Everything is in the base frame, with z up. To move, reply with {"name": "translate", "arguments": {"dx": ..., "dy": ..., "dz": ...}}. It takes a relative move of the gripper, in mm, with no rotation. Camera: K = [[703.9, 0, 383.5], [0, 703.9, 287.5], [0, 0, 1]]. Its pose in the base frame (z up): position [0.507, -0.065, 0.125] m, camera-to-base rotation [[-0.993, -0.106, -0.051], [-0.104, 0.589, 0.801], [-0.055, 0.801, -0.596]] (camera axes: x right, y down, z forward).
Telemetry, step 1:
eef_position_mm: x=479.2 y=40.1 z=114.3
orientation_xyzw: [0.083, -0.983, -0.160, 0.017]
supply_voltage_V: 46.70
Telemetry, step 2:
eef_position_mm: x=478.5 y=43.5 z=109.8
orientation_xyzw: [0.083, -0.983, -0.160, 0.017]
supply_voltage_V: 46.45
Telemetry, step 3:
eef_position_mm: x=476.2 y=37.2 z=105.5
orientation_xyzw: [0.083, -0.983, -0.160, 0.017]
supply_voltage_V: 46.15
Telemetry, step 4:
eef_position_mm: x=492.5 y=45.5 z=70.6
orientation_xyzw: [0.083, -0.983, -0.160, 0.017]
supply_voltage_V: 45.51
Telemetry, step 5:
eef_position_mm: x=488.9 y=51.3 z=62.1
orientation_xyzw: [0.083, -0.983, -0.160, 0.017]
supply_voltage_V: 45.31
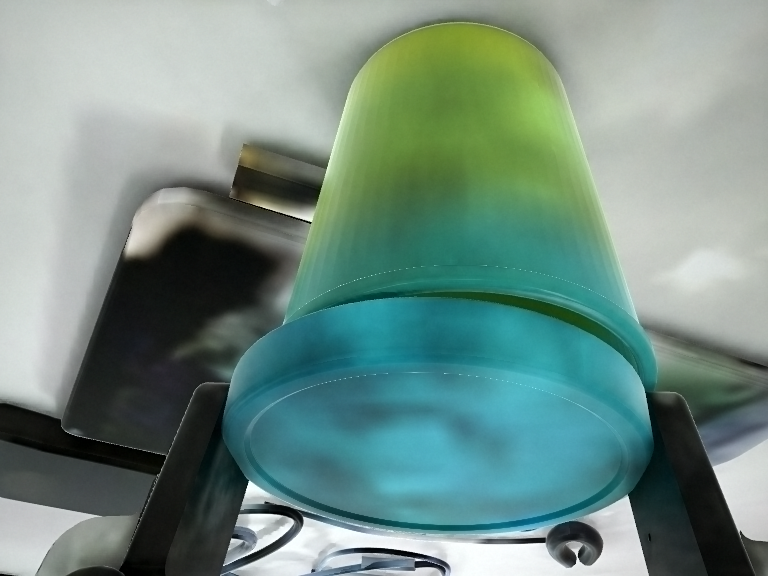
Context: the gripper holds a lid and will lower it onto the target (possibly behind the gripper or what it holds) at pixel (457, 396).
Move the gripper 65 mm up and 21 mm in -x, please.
{"name": "translate", "arguments": {"dx": -21.0, "dy": 0.0, "dz": 65.0}}
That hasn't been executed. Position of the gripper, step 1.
x=479.2 y=40.1 z=114.3
